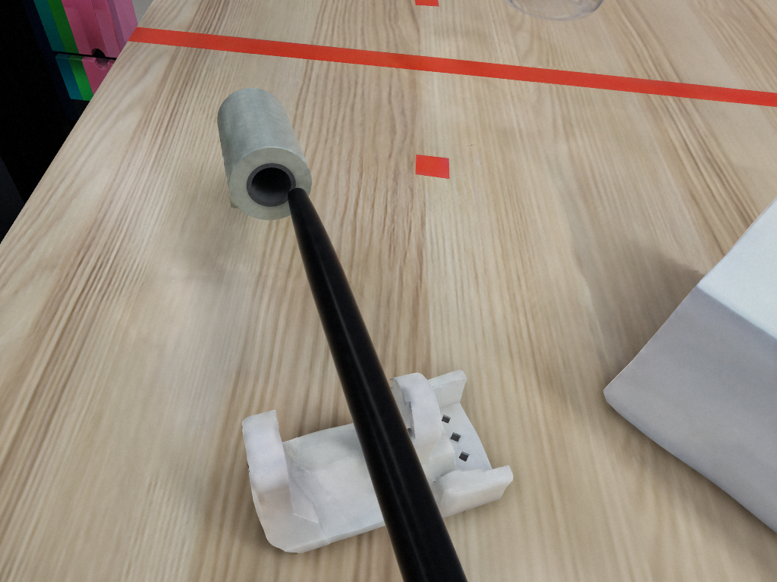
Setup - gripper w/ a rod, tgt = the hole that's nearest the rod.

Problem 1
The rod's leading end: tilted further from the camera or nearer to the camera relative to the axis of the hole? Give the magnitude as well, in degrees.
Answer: Nearer, 1 degree

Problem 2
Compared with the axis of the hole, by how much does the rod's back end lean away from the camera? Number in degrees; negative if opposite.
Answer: 1
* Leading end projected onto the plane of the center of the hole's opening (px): (292, 183)
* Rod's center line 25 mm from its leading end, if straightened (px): (308, 229)
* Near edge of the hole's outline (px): (265, 168)

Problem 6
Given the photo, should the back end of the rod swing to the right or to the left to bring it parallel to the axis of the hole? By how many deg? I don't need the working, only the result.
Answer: 0 degrees
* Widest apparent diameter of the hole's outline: 40 px
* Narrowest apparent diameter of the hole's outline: 35 px
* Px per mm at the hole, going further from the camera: 2.3
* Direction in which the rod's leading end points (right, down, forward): [-0.30, -0.64, 0.71]
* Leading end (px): (296, 193)
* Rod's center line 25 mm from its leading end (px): (309, 230)

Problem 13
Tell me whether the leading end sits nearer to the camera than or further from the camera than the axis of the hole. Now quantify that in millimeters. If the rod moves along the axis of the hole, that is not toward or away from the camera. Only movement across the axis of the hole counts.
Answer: Further, 1.8 mm

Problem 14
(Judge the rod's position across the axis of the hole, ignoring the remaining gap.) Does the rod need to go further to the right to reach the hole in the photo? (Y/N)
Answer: N

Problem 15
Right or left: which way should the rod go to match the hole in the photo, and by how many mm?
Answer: Left, 8.0 mm
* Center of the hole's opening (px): (271, 185)
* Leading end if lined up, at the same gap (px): (274, 195)
